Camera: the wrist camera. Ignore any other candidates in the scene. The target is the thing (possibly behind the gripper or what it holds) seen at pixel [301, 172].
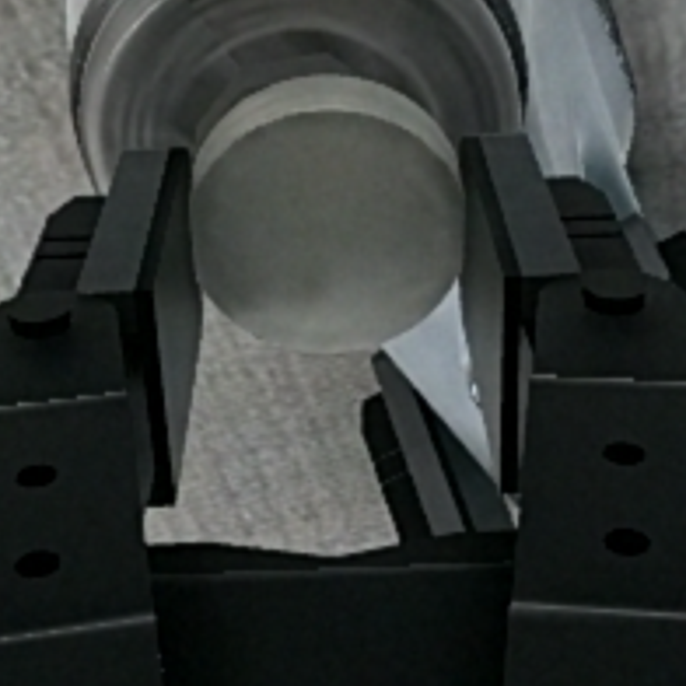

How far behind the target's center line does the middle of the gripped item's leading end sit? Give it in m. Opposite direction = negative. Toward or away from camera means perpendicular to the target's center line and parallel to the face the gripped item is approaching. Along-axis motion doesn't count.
-0.0004
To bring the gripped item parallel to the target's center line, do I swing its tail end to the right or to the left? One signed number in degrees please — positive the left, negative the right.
0
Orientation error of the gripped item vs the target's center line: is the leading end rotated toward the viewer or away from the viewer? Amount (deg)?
3° away
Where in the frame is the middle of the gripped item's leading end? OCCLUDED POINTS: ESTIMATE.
(326, 201)
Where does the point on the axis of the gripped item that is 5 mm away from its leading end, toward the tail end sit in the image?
(327, 224)
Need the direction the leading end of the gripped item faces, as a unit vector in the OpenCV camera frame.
[-0.02, -0.56, 0.83]
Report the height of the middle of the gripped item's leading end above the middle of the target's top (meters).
0.0072
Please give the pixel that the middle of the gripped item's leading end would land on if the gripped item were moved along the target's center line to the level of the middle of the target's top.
(324, 168)
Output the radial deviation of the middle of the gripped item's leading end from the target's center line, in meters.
0.0027
